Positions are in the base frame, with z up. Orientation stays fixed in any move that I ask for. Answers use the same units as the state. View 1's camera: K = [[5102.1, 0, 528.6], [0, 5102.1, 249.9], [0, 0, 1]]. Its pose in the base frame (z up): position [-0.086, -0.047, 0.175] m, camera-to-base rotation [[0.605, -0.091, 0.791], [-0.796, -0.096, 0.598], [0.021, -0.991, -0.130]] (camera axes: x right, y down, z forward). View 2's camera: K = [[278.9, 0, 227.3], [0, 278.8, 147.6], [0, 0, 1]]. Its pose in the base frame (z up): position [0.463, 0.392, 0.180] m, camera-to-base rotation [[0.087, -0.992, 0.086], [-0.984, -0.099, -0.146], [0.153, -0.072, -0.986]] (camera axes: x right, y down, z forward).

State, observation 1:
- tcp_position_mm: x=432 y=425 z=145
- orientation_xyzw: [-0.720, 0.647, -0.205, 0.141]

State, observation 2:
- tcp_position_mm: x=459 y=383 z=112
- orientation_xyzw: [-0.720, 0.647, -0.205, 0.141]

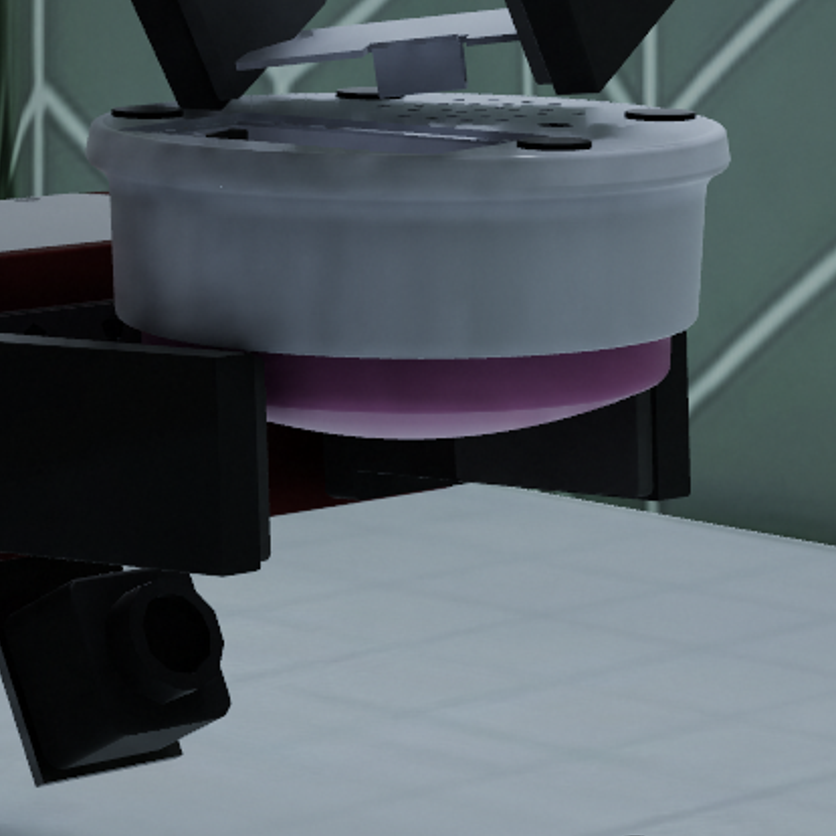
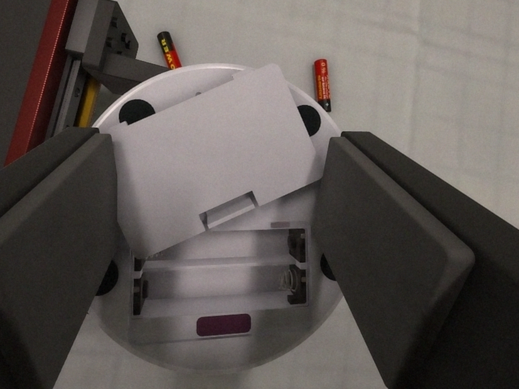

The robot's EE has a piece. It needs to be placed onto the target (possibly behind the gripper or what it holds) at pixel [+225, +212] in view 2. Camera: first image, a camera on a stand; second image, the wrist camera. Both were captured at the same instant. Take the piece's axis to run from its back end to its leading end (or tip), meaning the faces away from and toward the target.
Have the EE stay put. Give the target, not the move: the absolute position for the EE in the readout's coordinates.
x=459 y=383 z=112
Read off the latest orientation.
[-0.720, 0.647, -0.205, 0.141]
